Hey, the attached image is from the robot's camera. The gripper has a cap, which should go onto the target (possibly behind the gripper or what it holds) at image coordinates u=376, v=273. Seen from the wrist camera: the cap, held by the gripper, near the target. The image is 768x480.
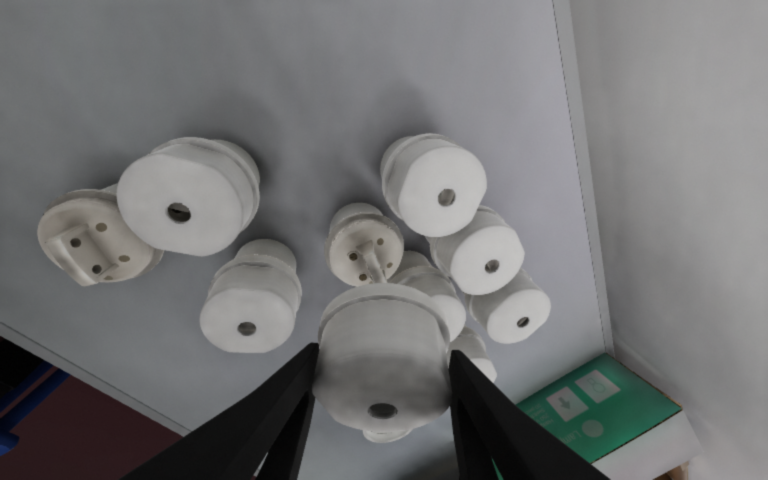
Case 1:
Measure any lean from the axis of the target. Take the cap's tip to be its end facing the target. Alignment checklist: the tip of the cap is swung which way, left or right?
right
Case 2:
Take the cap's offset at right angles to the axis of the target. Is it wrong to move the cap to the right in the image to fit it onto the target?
No
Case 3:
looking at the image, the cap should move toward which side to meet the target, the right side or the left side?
the right side
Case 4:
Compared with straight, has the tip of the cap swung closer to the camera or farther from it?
closer
